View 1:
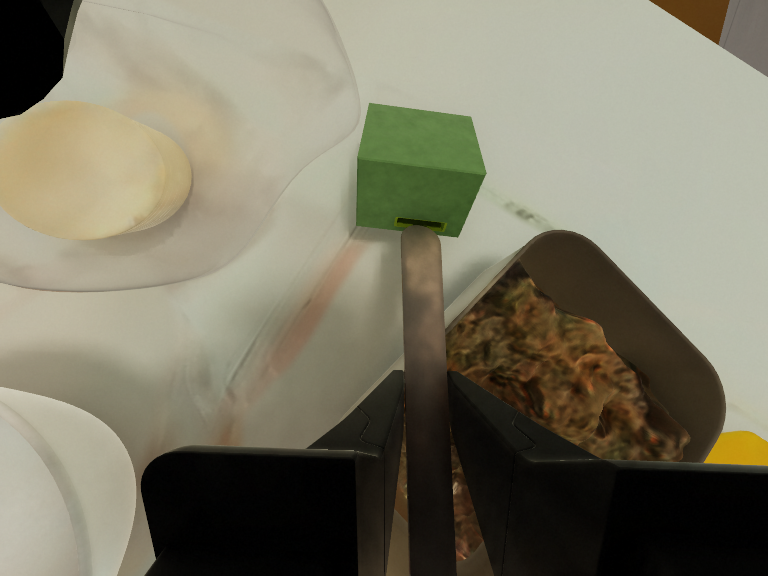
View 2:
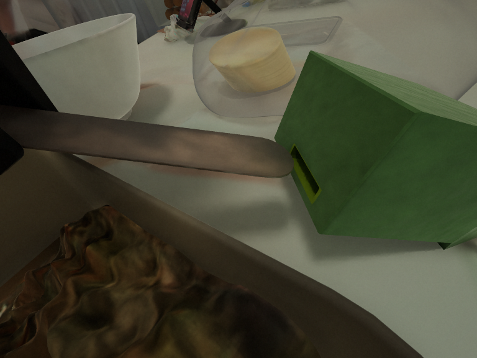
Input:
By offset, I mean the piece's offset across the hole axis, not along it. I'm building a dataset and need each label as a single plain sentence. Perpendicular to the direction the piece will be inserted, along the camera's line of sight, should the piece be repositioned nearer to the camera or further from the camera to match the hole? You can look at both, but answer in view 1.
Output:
It should be repositioned further from the camera.
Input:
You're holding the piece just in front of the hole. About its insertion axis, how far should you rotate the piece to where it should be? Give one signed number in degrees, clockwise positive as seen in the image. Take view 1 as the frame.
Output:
-5.4°
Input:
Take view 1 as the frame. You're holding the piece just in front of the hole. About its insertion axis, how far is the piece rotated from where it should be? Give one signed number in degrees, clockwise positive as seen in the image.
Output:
+5.4°
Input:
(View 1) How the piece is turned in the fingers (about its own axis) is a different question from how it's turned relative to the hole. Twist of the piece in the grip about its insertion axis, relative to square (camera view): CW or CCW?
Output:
CW
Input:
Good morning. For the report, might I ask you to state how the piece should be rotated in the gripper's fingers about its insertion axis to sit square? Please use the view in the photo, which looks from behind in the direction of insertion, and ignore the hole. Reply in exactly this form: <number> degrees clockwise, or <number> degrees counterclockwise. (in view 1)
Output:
13.1 degrees counterclockwise
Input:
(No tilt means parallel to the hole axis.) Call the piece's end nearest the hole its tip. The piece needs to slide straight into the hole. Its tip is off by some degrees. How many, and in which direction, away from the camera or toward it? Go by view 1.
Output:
1.9 degrees, toward the camera.
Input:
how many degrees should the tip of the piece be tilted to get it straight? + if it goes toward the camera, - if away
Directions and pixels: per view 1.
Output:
-1.9°
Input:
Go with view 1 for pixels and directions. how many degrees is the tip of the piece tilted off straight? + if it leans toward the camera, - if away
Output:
+1.9°
